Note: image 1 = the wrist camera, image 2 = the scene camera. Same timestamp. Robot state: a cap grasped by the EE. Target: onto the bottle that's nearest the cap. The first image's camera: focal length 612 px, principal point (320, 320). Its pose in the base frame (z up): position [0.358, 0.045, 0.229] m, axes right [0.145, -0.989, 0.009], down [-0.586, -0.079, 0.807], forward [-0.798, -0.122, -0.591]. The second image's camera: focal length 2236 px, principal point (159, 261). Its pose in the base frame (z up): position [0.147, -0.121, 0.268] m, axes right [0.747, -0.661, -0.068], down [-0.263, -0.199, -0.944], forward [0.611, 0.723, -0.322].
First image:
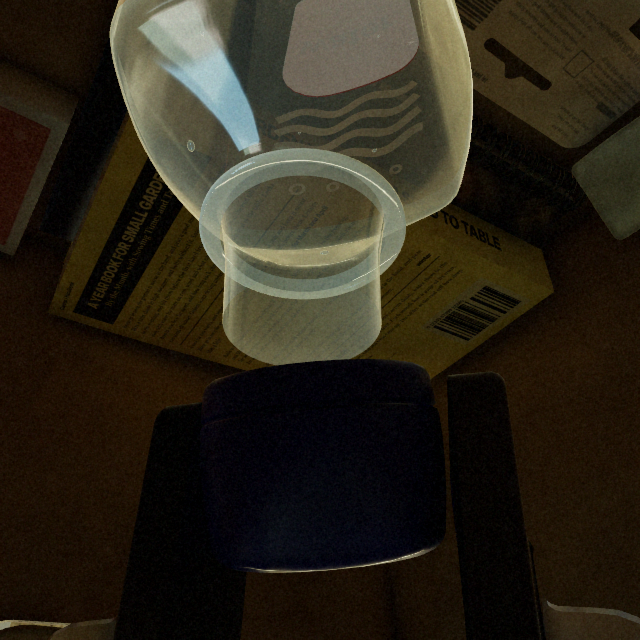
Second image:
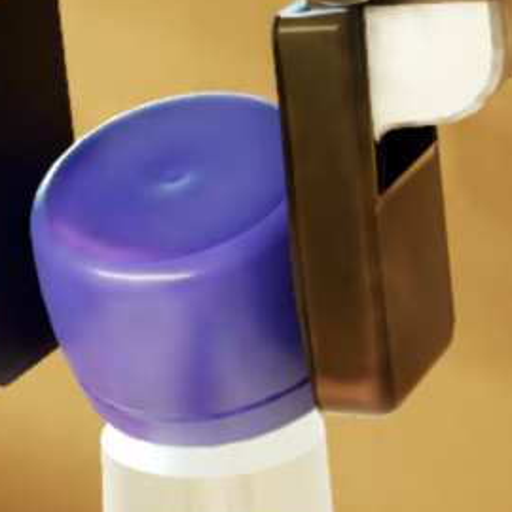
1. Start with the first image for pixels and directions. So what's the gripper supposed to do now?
Tilt the cap's tail end 5° left and 22° towards the camera, pivoting on its leading end. Move the cap 1.9 mm left. Then push it straight on.
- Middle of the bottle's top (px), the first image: (302, 327)
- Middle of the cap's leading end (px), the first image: (316, 380)
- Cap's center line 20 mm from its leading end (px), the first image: (329, 537)
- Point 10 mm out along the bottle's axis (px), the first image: (301, 387)
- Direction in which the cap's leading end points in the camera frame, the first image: [-0.08, -0.97, 0.25]
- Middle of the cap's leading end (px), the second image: (226, 346)
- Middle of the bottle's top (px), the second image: (212, 429)
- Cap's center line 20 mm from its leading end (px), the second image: (178, 192)
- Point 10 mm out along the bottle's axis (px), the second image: (206, 338)
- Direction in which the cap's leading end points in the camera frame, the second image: [0.24, 0.75, 0.61]
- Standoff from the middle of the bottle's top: 9.3 mm
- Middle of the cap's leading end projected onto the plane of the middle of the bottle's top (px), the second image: (231, 431)
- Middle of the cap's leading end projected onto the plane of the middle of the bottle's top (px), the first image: (315, 324)
